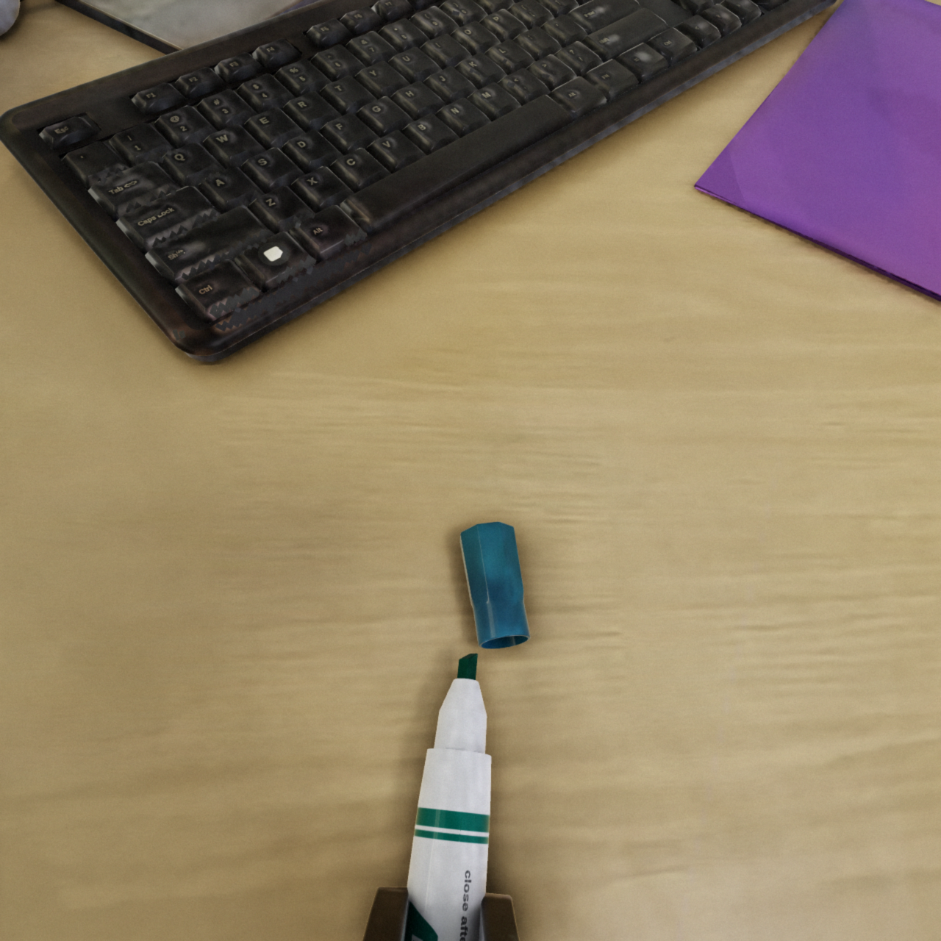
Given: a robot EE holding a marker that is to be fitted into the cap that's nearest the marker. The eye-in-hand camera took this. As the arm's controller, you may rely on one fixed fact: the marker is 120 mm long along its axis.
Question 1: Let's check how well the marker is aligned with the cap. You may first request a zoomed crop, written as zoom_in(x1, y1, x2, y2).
zoom_in(400, 590, 580, 770)
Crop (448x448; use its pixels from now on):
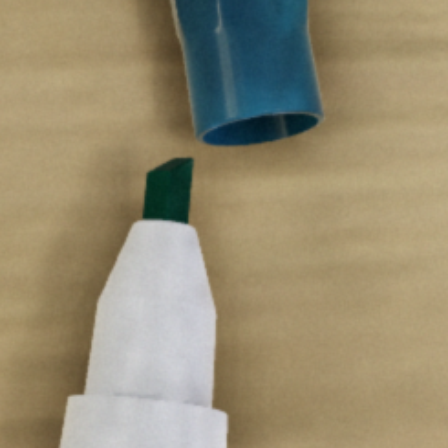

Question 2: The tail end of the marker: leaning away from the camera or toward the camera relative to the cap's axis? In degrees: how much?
2° toward

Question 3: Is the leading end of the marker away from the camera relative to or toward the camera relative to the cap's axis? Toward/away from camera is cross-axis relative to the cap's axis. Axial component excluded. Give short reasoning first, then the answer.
Leading end at (176, 154), cap at (260, 129)
Gap along the axis ≈ 2.6 mm
Pushed straight in, it lands at (172, 130)
Its miss has a component of 13.2 px toward the camera
Scale that way ≈ 2.1 px/mm
Offset = 13.2 / 2.1 = 6.3 mm
Answer: toward

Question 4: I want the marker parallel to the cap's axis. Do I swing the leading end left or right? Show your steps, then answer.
Leading end at (176, 154)
20 mm back along its center line: (157, 357)
If it were straight, that would be at (204, 357)
The difference has a component of 46.6 px left
At about 10.0 px/mm, that's 46.6 / 10.0 = 4.7 mm
Its tail end leans asin(4.7 / 20) = 14° that way, so its leading end points right
Answer: left

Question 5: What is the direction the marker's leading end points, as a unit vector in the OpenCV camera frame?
[0.10, -0.86, 0.49]

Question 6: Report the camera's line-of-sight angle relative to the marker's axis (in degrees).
77

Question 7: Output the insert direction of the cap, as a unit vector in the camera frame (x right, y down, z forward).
[-0.14, -0.87, 0.48]
